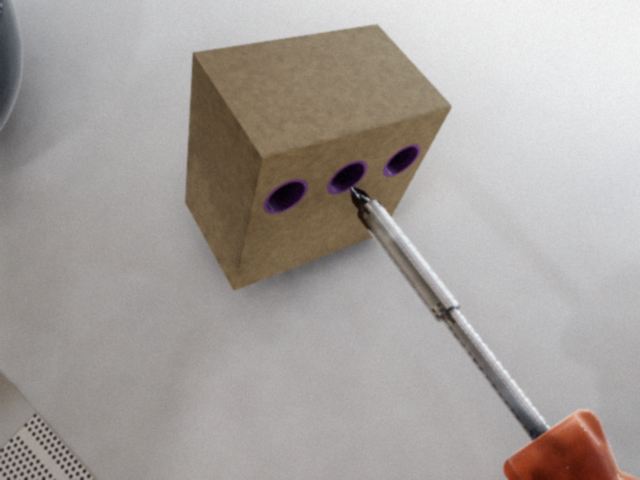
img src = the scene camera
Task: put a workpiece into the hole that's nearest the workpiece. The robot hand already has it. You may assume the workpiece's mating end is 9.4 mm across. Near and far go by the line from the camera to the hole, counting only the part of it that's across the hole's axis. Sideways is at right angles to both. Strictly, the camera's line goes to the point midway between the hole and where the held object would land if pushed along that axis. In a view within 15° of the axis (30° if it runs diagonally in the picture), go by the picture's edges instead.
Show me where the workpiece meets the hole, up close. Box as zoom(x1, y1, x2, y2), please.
zoom(290, 140, 410, 260)
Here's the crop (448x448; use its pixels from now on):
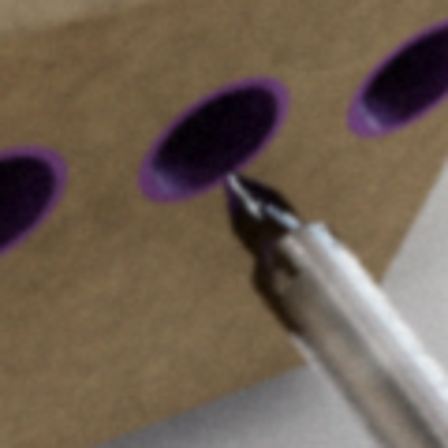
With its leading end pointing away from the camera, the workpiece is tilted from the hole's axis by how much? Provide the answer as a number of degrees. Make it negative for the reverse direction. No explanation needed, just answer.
3
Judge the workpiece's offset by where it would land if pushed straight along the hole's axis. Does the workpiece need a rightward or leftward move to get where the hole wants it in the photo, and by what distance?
Rightward, 0.9 mm
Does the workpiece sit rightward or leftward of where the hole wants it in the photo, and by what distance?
Leftward, 0.9 mm
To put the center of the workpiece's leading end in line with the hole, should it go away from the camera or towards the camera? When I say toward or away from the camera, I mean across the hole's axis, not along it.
towards
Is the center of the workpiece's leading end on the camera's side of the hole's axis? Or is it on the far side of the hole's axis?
far side
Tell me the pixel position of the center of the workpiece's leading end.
[228, 175]
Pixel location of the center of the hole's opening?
[214, 141]
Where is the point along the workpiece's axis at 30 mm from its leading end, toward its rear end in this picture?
[401, 400]
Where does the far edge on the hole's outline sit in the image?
[234, 168]
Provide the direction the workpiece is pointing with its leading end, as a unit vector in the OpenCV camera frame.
[-0.51, -0.73, 0.45]
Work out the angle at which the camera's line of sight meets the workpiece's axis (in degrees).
61°
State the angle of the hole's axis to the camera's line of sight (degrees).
62°
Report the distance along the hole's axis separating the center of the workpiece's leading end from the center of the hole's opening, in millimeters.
2.8 mm
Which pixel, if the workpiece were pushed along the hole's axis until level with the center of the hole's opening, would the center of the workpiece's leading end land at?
[213, 155]
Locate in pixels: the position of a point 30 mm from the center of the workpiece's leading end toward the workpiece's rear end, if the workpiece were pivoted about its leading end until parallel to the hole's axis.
[398, 409]
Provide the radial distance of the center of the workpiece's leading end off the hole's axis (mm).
2.5 mm
